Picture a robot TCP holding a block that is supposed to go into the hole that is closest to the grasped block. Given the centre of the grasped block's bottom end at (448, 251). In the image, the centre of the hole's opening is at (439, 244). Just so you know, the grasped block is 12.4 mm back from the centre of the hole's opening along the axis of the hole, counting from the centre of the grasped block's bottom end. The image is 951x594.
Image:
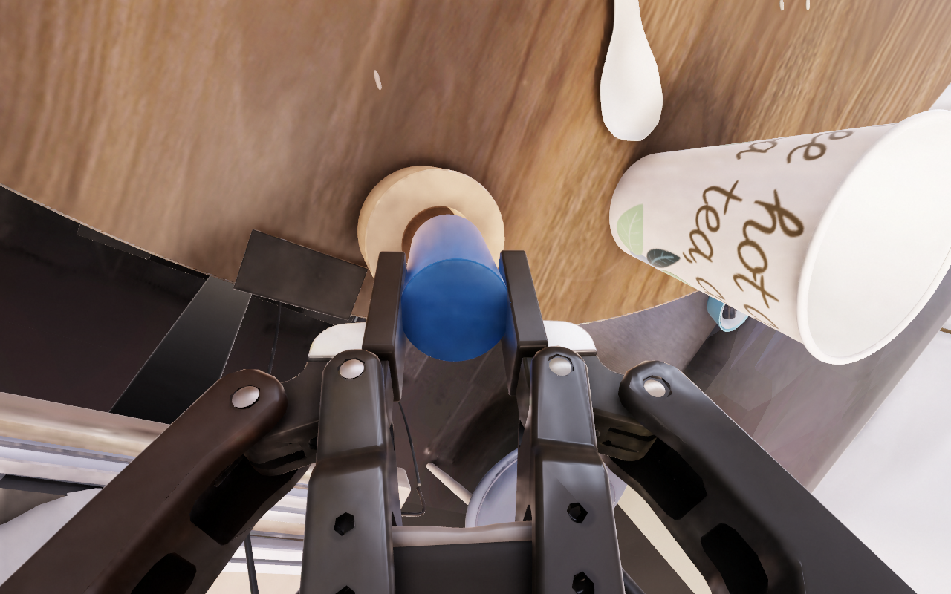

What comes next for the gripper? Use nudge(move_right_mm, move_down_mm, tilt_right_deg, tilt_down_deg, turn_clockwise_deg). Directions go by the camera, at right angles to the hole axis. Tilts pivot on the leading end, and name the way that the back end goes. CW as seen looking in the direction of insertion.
nudge(0.0, -0.1, 16, -2, 0)

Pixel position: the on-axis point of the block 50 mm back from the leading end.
(454, 299)

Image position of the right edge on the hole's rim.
(474, 241)

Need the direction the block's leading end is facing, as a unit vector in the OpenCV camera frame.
[-0.10, -0.37, 0.92]

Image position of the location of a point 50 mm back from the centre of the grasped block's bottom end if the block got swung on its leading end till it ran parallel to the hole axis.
(500, 291)

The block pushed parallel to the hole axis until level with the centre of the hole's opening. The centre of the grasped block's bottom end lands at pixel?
(439, 244)
